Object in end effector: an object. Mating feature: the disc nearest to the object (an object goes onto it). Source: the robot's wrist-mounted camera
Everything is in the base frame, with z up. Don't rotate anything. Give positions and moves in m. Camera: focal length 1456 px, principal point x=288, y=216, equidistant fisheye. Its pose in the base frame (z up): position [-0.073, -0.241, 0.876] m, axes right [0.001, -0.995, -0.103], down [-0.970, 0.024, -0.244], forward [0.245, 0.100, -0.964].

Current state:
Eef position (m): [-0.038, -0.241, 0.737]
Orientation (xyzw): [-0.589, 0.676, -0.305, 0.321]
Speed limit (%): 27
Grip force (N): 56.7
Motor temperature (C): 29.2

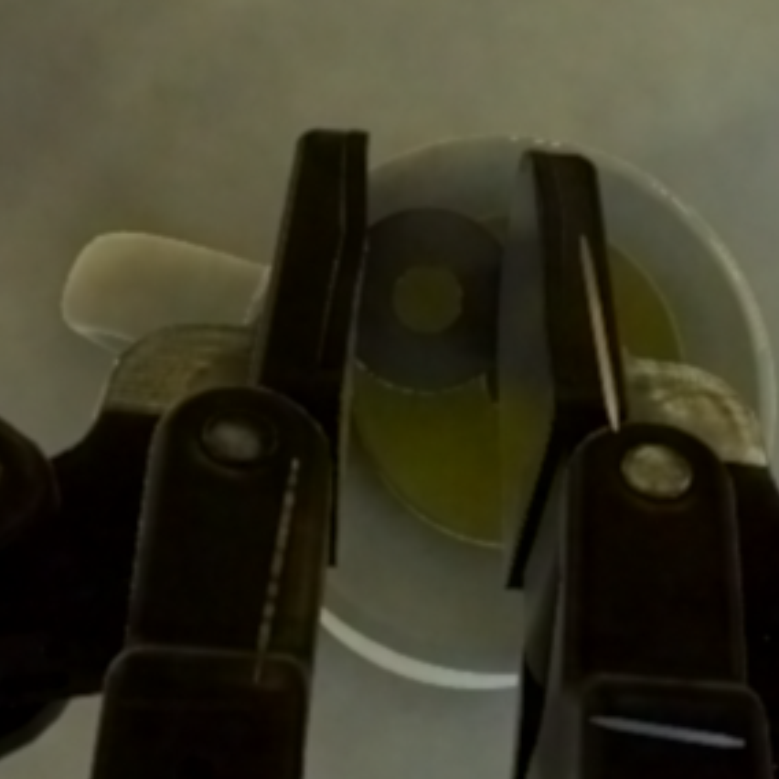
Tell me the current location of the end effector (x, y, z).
[-0.038, -0.241, 0.737]
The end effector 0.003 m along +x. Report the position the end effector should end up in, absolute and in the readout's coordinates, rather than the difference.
[-0.035, -0.241, 0.737]
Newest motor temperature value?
29.2 C
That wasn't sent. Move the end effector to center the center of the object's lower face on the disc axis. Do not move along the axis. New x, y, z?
[-0.045, -0.251, 0.737]
